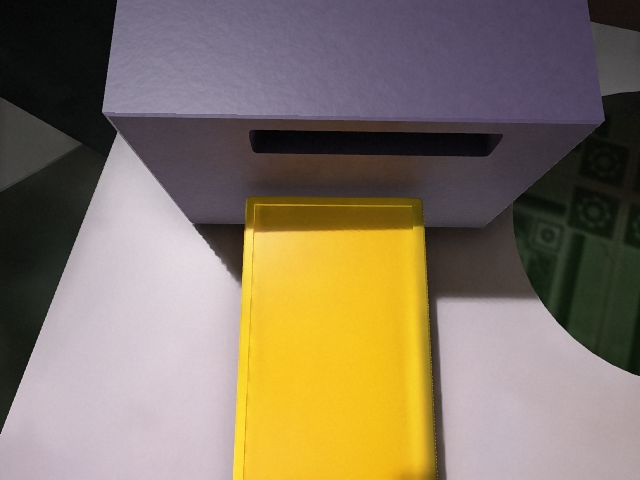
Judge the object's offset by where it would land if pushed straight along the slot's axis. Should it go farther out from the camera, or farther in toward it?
Farther in toward the camera, 22 mm.
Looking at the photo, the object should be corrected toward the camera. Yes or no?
Yes
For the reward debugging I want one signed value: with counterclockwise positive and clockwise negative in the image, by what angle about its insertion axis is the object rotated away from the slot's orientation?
3°
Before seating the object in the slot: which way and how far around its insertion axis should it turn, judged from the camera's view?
clockwise 3°
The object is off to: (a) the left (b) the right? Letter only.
a
